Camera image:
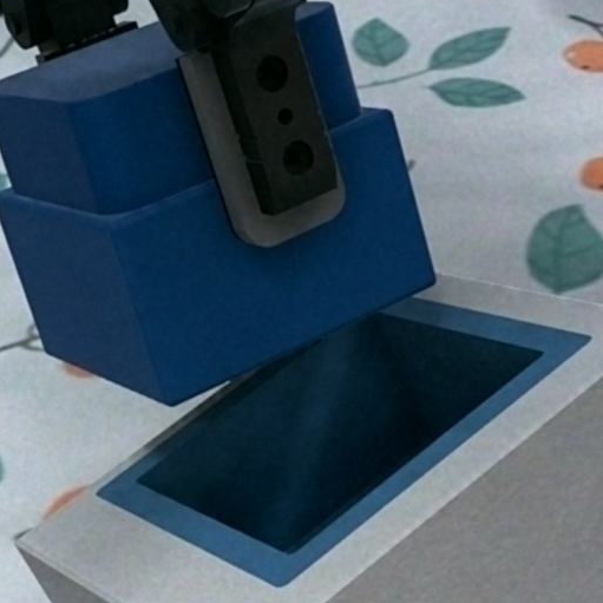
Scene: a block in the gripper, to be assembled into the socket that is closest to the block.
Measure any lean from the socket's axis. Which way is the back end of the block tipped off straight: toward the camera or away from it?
The back end is tipped away from the camera.

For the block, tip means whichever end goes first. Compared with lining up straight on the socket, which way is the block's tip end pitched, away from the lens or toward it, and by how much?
Toward the lens, 4.1°

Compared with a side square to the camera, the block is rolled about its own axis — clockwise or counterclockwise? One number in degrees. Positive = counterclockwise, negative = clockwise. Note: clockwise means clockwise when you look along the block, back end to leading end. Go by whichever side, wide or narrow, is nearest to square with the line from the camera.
23.4

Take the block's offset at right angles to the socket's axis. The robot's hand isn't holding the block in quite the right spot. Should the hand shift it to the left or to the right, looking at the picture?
It should shift it to the right.

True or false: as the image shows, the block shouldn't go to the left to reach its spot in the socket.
True

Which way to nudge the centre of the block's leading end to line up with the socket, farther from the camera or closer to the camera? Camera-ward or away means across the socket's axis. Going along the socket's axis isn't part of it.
Closer

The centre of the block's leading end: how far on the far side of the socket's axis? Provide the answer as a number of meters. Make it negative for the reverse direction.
0.029

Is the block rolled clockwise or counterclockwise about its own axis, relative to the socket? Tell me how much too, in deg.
1.4 deg clockwise

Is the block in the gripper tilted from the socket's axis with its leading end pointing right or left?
Left

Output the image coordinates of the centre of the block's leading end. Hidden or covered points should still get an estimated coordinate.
[235, 322]

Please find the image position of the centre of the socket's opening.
[330, 419]

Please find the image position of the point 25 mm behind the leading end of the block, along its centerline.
[200, 209]

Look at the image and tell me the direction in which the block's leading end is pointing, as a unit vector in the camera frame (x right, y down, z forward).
[0.27, 0.90, 0.35]

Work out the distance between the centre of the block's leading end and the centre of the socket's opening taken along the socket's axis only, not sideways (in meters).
0.016

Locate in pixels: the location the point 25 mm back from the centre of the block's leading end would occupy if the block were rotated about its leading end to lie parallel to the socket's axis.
[180, 220]

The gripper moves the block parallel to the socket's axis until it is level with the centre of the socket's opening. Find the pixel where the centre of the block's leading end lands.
[268, 384]
